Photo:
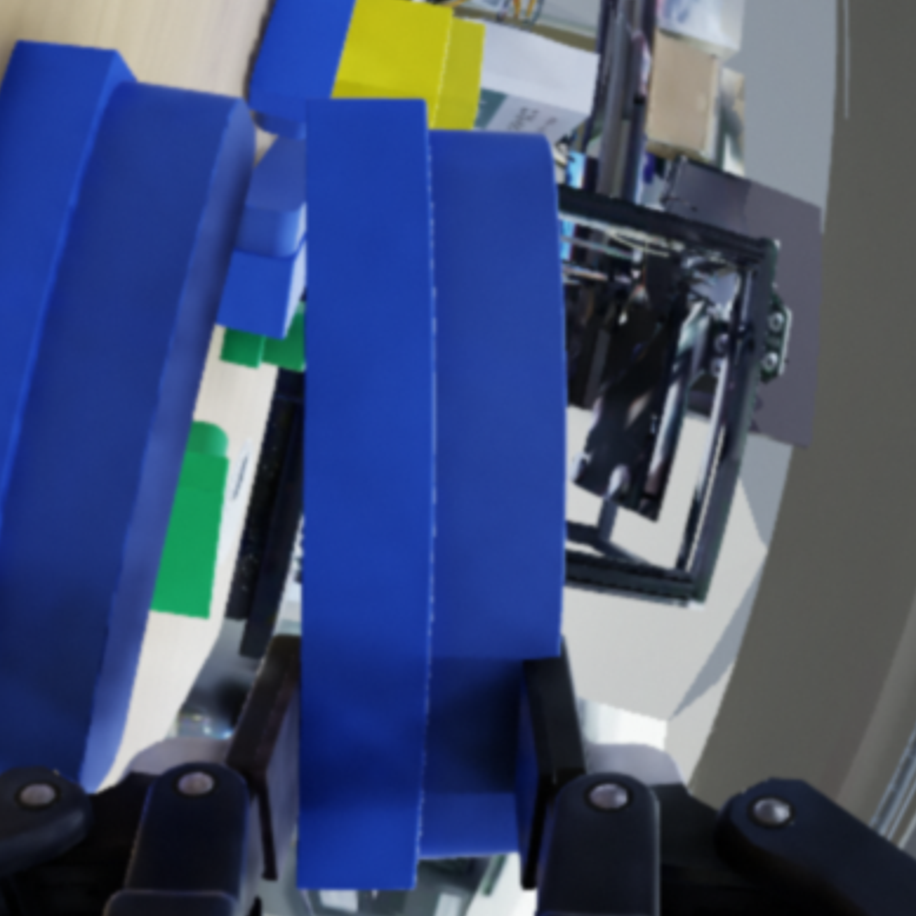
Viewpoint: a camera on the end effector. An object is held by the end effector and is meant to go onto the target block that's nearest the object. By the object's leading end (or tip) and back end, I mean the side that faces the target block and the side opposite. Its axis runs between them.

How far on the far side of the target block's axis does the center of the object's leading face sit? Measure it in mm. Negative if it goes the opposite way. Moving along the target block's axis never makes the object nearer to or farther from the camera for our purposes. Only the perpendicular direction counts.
3.1
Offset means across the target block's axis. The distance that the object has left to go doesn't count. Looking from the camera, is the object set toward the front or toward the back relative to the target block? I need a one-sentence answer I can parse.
It is set toward the back.
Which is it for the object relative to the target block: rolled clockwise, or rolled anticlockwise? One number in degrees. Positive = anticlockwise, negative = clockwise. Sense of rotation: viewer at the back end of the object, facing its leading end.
-2
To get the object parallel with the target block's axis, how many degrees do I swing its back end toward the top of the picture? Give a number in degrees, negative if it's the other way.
-13
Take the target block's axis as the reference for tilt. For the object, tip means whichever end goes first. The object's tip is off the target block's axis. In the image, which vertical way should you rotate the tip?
Up
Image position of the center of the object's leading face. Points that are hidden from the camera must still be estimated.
[306, 502]
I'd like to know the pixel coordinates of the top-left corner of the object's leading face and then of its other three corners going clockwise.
[305, 95], [312, 163], [303, 808], [295, 891]
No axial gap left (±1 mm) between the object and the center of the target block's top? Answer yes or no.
no
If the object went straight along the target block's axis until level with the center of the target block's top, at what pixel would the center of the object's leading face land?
[168, 468]
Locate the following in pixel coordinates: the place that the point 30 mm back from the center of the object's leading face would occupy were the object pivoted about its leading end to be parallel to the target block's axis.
[483, 541]
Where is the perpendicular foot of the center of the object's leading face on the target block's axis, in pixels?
[305, 503]
